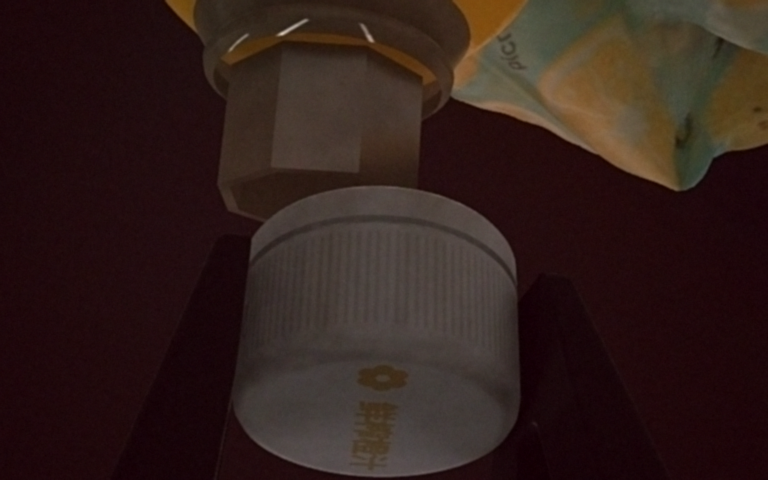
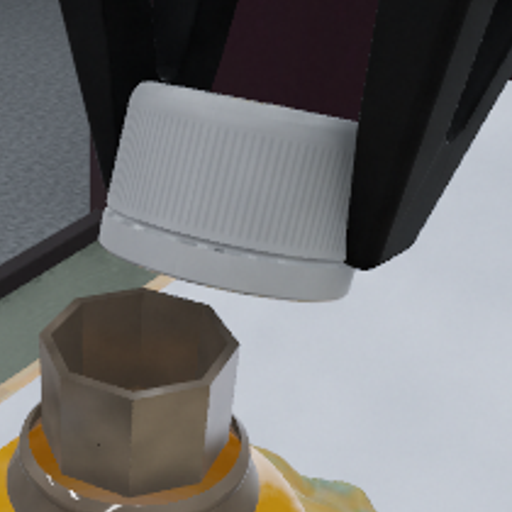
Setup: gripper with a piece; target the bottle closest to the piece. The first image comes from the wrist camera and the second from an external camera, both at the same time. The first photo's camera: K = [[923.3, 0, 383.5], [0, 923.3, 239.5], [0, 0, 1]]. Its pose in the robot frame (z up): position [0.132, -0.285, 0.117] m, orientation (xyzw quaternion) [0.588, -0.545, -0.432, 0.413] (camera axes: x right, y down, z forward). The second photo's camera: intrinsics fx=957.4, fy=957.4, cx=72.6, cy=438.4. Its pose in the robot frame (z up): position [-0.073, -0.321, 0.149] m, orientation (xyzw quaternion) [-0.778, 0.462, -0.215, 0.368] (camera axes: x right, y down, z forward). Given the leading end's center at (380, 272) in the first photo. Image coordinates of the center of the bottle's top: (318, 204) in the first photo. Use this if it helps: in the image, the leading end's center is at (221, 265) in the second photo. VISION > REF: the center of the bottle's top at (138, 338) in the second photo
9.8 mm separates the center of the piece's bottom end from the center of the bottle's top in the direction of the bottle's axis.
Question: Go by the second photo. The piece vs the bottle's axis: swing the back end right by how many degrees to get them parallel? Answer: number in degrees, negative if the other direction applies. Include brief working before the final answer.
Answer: Leading end at (221, 265)
10 mm back along its center line: (241, 184)
If it were straight, that would be at (229, 190)
The difference has a component of 12.6 px right
At about 8.53 px/mm, that's 12.6 / 8.53 = 1.5 mm
Its back end leans asin(1.5 / 10) = 9° that way, so its leading end points left
So: -9
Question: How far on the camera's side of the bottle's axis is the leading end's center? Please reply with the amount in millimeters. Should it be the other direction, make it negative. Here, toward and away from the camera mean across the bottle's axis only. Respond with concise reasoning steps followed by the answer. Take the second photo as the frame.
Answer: The second photo: leading end at (221, 265), bottle at (138, 338)
The first photo: leading end at (380, 272), bottle at (318, 204)
Let g be the gap along the axis, d the offset away from the second photo's camera, and s the offset to the right in the second photo
s ≈ 9.7 mm
In the second photo it looks 9.3 mm out along the axis: 0.83 g + 0.55 d - 0.03 s = 9.3
In the first photo it looks 7.3 mm out along the axis: 0.95 g - 0.29 d - 0.14 s = 7.3
Solving: g = 9.9 mm, d = 2.5 mm
So: -2.5
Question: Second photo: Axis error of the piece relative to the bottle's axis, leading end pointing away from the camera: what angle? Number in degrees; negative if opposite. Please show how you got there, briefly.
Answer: If it were straight, the piece would be seen about 61° from end-on
It's seen about 80° from end-on
Its back end leans 80 - 61 = 19° away from the camera, so its leading end points towards the camera
So: -19
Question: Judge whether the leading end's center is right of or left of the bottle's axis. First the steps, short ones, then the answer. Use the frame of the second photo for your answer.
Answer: Leading end at (221, 265), bottle at (138, 338)
Gap along the axis ≈ 9.8 mm
Pushed straight on, it lands at (214, 332)
Its miss has a component of 75.2 px right
Scale that way ≈ 7.75 px/mm
Offset = 75.2 / 7.75 = 9.7 mm
So: Right
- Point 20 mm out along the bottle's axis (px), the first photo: (305, 362)
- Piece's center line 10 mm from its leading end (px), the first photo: (377, 346)
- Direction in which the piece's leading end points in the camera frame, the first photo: [0.02, -0.79, 0.61]
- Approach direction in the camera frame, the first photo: [0.06, -0.96, 0.29]
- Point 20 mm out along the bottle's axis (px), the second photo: (145, 194)
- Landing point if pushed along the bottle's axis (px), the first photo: (385, 192)
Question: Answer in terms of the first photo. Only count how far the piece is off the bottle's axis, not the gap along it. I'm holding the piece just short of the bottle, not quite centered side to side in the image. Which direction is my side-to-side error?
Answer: Rightward.
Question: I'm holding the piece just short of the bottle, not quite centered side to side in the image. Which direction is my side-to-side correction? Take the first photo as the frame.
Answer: Leftward.
